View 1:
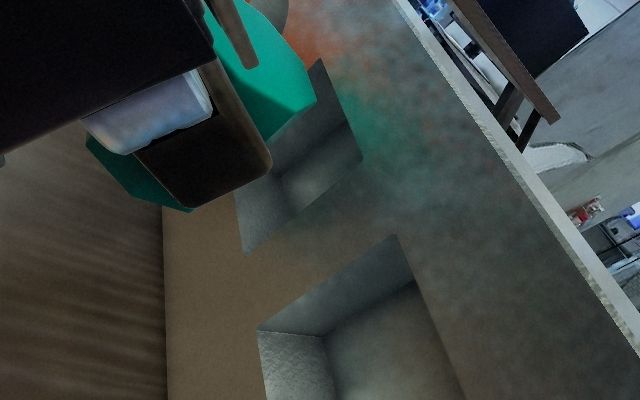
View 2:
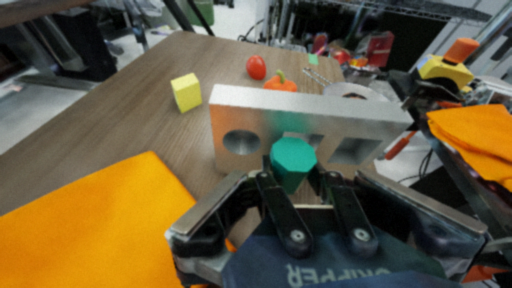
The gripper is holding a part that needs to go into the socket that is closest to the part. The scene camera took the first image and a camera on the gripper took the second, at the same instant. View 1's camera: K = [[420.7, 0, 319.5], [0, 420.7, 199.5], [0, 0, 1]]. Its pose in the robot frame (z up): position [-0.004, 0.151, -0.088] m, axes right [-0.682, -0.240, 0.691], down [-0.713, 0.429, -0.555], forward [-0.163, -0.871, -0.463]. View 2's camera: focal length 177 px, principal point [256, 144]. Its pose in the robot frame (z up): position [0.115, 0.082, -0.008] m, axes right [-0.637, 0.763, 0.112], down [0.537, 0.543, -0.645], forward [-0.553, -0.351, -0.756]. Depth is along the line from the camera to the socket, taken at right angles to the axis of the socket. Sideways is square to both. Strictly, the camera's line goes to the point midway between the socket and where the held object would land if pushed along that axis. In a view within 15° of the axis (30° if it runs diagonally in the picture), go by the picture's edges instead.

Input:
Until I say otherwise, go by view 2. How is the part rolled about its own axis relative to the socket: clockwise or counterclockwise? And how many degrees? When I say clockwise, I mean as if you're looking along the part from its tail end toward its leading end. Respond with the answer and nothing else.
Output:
1° clockwise

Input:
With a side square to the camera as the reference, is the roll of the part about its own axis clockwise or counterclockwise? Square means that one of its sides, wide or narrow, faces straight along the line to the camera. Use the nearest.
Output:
clockwise

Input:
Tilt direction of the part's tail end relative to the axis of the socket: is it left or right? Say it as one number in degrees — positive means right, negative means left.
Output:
+1

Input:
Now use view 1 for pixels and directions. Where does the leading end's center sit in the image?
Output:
[259, 131]

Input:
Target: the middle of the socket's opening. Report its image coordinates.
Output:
[282, 156]

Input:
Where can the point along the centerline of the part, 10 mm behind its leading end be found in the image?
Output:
[230, 115]

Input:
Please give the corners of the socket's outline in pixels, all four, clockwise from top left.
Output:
[320, 56], [364, 159], [244, 258], [227, 154]

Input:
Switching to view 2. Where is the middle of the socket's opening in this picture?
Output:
[298, 147]

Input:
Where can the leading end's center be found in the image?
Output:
[286, 150]

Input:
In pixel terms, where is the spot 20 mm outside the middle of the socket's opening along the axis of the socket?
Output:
[301, 164]

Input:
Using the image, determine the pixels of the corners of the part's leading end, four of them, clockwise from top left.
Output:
[281, 136], [301, 137], [289, 163], [273, 162]

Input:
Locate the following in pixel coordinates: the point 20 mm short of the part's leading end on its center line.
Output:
[288, 167]

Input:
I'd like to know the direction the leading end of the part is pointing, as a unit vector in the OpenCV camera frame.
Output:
[0.00, -0.75, 0.66]

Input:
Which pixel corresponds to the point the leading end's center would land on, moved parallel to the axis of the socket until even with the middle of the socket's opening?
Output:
[285, 149]

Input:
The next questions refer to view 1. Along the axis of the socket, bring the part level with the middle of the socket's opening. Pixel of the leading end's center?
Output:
[266, 134]
